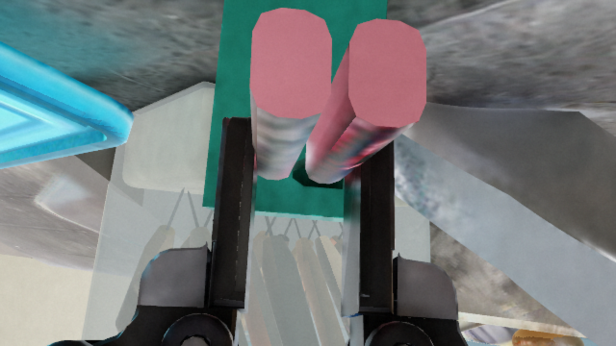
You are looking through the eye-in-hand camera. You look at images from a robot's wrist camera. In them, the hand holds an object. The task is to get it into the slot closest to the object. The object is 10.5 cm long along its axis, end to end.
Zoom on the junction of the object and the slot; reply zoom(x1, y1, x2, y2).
zoom(200, 30, 430, 260)
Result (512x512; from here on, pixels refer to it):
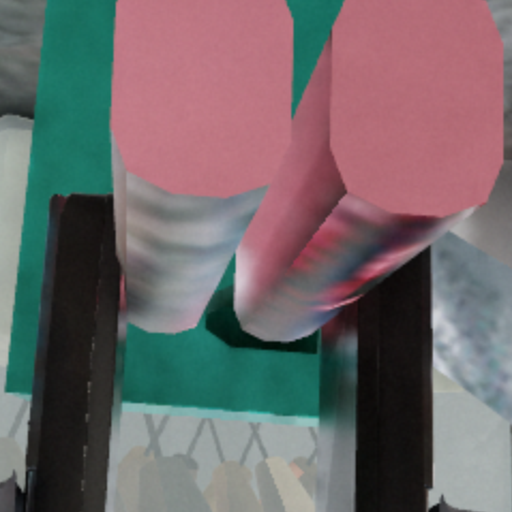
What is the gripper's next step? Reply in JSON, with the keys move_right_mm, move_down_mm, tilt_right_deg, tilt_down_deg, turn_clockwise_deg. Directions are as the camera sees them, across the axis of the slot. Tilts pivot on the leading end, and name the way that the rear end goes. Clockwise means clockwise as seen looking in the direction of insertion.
{"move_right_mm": 11.0, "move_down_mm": 0.5, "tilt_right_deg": 0, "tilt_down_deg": 1, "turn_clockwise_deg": 0}
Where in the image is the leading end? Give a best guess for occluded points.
(206, 313)
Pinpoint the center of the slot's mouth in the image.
(278, 317)
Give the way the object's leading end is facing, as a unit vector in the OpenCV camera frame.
[-0.10, 0.13, 0.99]
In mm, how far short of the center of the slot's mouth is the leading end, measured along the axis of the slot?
Can't tell exactly from nearly end-on: roughly 0 to 8 mm. A look from the side would help.
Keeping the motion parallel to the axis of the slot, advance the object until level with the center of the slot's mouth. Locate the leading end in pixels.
(206, 314)
